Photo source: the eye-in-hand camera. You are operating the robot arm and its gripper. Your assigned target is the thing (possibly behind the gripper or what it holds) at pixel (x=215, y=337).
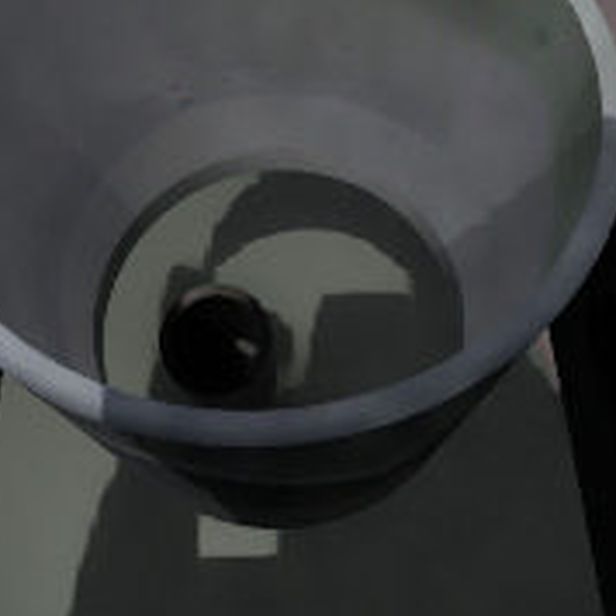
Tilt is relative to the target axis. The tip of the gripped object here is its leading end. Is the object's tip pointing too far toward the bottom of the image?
Yes
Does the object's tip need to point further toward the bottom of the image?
No
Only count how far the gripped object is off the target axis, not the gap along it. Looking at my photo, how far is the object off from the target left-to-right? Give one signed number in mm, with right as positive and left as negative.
+10.8 mm
